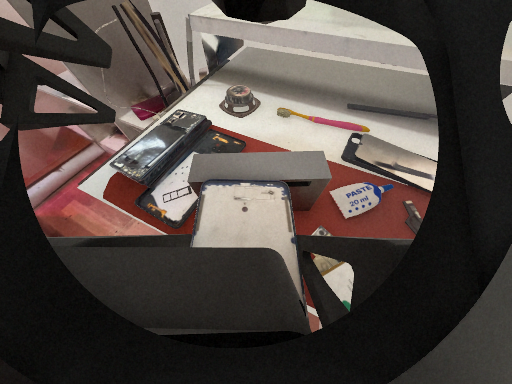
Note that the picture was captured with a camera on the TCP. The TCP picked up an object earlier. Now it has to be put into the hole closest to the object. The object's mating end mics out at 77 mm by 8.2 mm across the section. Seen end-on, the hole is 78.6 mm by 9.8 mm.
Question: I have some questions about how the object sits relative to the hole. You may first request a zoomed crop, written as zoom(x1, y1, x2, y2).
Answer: zoom(120, 100, 340, 320)
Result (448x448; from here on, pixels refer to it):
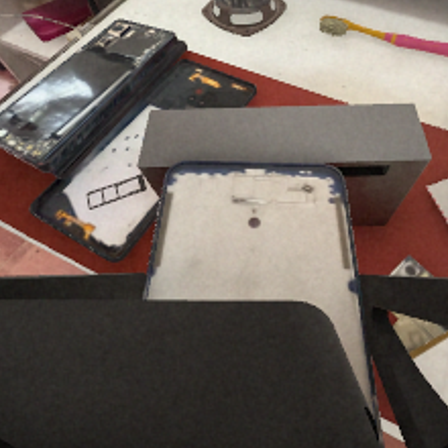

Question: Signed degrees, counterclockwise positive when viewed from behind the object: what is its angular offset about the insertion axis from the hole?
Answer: -5

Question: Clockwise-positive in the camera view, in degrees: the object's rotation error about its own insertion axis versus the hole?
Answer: 5°

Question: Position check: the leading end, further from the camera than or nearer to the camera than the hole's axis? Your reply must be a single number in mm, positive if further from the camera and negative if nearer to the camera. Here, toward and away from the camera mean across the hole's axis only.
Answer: -17.0

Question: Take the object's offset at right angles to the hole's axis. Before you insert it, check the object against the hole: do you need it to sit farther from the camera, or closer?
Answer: Farther

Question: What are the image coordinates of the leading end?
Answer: (256, 166)

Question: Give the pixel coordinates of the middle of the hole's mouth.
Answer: (310, 172)

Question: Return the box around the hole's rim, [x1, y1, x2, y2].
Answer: [230, 165, 391, 179]

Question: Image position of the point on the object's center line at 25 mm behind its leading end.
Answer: (255, 216)

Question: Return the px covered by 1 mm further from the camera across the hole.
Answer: 1.1

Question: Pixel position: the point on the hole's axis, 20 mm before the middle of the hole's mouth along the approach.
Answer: (313, 208)

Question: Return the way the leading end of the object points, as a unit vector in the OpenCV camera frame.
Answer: [-0.02, -0.86, 0.51]

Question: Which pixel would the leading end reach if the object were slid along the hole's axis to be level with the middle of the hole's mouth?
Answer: (256, 154)

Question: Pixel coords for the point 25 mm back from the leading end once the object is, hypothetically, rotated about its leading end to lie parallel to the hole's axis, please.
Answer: (255, 217)
